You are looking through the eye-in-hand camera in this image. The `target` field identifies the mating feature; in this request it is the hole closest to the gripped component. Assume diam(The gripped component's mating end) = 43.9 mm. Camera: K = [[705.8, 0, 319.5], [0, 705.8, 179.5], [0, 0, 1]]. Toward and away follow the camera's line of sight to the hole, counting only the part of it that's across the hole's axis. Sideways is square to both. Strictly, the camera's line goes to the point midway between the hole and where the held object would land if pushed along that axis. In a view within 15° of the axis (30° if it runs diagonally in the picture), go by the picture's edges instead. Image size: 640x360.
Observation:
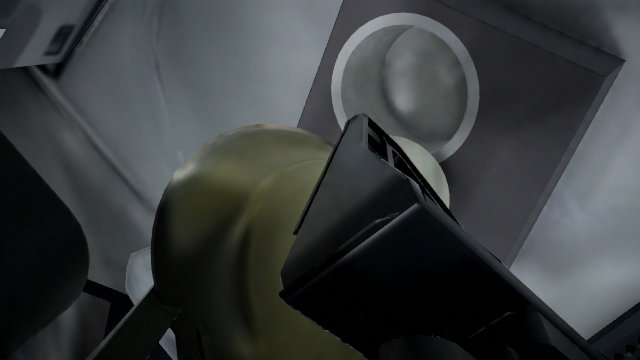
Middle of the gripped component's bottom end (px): [387, 197]
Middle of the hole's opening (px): [401, 93]
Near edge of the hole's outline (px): [460, 62]
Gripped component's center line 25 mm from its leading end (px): [367, 209]
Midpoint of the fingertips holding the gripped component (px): [266, 221]
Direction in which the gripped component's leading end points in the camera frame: [0.34, -0.13, 0.93]
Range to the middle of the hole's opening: 25.3 cm

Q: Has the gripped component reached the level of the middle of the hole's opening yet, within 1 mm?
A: No
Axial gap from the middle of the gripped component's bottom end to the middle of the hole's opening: 11.9 mm
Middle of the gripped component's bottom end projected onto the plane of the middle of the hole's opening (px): [399, 189]
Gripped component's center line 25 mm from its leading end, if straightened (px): [357, 216]

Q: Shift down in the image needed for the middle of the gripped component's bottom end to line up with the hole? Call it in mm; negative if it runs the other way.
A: -30.7

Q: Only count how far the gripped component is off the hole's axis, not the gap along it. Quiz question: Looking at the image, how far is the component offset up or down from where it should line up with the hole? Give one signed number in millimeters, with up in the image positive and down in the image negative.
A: -30.7 mm

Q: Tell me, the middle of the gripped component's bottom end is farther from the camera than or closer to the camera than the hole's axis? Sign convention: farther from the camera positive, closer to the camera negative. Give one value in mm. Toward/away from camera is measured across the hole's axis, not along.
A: 17.3

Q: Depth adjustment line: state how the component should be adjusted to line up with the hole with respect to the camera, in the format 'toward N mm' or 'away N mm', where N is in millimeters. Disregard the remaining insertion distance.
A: toward 17.3 mm

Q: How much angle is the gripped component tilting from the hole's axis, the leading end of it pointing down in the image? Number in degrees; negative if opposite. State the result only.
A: 2

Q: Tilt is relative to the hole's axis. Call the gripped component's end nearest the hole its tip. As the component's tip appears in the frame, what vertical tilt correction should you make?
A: Tip tilted up

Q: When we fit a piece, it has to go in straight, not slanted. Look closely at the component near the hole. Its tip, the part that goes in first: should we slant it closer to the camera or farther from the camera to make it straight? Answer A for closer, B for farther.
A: A

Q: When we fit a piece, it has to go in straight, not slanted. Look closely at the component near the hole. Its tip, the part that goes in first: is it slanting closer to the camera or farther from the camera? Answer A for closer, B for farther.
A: B
